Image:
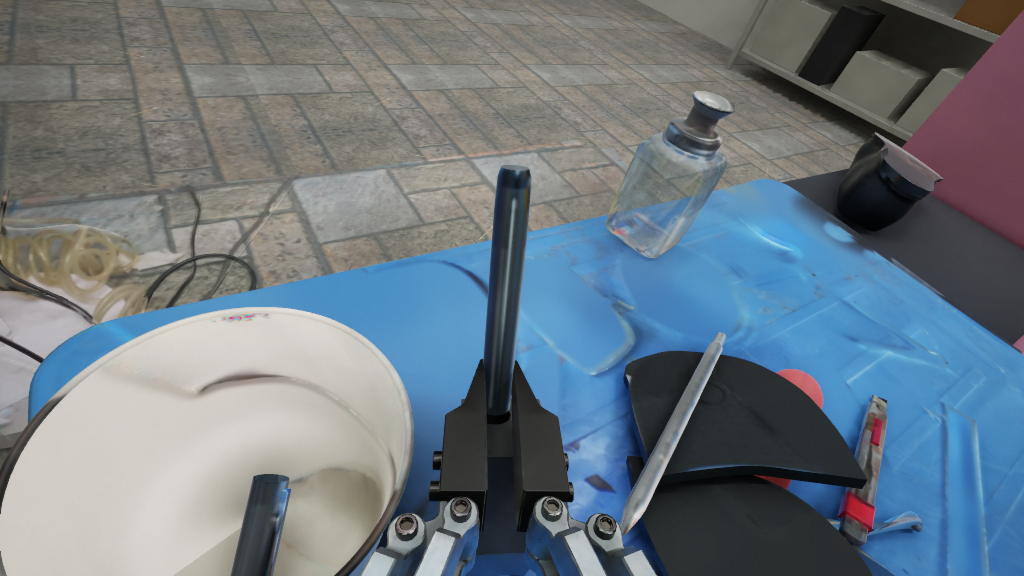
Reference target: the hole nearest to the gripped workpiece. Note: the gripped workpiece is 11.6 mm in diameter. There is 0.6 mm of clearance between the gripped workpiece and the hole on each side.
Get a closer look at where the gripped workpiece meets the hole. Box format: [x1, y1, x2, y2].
[430, 310, 580, 460]
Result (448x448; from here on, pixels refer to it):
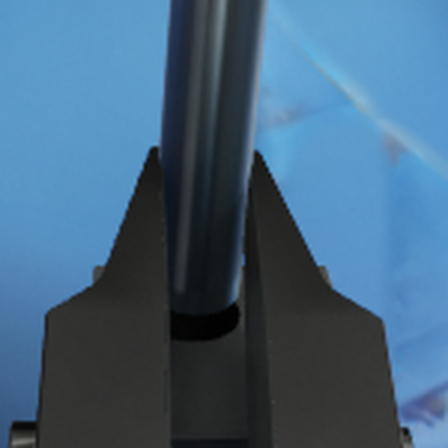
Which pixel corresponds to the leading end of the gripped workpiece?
[194, 285]
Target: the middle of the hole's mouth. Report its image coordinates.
[190, 312]
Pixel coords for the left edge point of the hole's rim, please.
[140, 308]
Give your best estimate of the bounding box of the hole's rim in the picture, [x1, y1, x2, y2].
[140, 284, 240, 341]
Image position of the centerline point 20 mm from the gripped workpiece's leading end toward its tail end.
[205, 154]
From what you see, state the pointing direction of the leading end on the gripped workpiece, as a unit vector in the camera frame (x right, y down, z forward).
[-0.08, 0.90, 0.42]
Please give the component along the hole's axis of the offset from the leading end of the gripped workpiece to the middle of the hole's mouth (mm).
3
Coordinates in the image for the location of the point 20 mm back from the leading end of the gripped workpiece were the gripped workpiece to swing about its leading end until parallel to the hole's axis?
[206, 145]
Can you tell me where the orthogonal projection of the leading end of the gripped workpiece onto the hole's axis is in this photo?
[191, 294]
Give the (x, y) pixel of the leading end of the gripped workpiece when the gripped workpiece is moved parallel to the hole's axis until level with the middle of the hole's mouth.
[193, 302]
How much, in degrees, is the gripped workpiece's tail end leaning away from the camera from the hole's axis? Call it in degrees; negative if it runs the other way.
-6.4
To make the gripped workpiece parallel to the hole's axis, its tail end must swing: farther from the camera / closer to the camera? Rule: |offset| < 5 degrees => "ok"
Farther
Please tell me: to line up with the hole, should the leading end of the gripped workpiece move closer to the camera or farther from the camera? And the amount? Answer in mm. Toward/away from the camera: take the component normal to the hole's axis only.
2 mm closer
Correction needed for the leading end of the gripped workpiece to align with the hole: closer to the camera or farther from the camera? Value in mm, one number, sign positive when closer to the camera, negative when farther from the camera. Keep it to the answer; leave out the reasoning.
2
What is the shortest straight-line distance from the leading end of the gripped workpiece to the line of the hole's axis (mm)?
2
